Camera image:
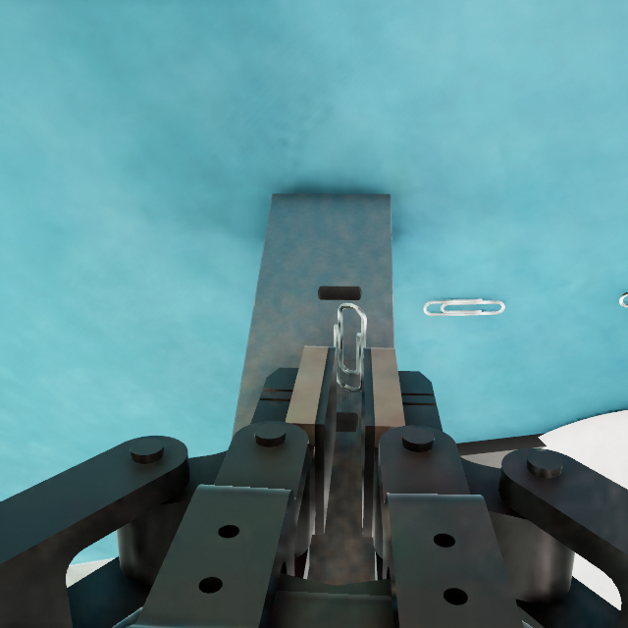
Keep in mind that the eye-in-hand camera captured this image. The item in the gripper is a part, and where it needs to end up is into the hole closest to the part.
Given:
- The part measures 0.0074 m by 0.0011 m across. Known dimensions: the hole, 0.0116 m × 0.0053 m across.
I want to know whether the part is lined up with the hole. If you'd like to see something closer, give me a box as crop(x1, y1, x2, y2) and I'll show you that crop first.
crop(240, 270, 430, 460)
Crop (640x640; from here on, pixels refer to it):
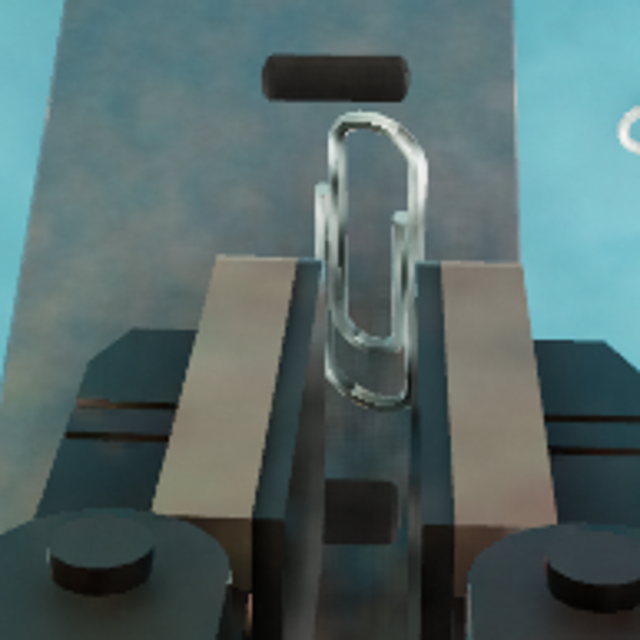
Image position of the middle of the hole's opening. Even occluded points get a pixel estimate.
(313, 510)
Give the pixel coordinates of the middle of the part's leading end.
(369, 404)
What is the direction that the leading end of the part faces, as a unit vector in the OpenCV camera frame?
[0.03, 0.70, 0.72]
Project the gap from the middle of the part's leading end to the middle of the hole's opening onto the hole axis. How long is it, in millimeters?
2.2 mm
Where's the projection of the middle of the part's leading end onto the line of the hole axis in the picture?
(313, 491)
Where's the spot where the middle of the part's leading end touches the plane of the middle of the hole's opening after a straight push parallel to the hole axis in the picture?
(369, 424)
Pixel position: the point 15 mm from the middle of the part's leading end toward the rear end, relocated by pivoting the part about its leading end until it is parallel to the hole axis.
(367, 258)
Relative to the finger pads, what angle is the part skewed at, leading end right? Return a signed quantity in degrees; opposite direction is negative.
0
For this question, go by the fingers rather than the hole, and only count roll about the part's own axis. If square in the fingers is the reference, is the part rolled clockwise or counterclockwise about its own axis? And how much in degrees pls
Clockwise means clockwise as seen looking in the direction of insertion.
24 deg clockwise
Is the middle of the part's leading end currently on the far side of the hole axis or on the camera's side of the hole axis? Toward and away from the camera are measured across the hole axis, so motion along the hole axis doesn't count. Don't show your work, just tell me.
Far side
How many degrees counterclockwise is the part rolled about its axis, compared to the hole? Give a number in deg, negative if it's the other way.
-24
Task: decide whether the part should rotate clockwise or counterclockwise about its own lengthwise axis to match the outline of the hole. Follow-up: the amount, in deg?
24 deg counterclockwise
